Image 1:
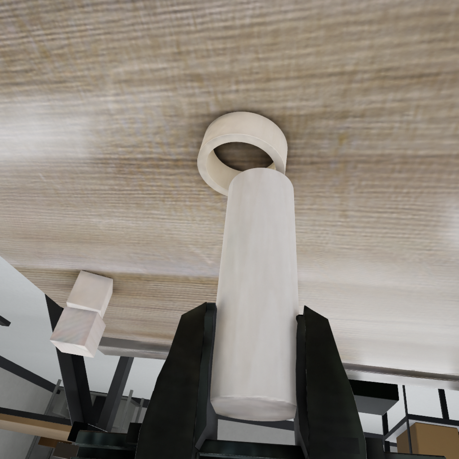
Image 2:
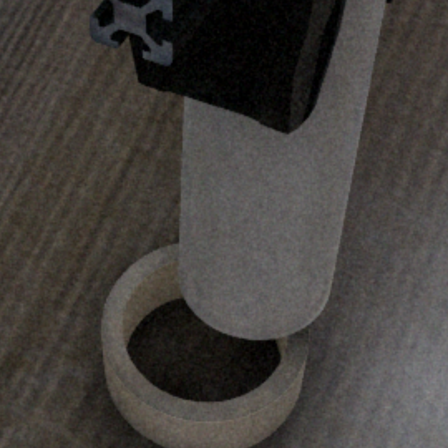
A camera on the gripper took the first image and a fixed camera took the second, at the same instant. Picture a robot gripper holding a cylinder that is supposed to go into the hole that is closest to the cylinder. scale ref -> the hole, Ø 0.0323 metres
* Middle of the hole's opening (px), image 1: x=240, y=170
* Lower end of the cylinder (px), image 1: x=260, y=191
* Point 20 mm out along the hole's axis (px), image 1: x=233, y=202
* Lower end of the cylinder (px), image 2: x=253, y=278
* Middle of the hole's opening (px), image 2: x=204, y=326
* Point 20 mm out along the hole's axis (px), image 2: x=207, y=273
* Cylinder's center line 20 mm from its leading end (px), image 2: x=261, y=212
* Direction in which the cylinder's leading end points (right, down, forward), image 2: [0.06, 0.67, 0.74]
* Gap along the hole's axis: 7.5 mm
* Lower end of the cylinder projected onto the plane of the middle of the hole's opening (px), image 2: x=251, y=297
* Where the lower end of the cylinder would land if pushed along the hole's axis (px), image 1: x=262, y=179
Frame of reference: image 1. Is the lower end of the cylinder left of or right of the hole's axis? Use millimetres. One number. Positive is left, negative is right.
-11.0
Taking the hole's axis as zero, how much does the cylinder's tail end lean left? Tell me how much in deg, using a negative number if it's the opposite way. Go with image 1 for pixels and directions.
-5
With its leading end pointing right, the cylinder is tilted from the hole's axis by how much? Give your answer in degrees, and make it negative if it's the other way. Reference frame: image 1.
-5
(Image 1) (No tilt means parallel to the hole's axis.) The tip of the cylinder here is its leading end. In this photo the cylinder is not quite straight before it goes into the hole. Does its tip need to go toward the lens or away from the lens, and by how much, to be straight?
Toward the lens, 2°
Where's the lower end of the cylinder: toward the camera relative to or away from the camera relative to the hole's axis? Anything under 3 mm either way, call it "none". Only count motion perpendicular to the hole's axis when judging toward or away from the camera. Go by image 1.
Away
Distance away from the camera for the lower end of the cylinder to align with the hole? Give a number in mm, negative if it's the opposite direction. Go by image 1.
-3.7
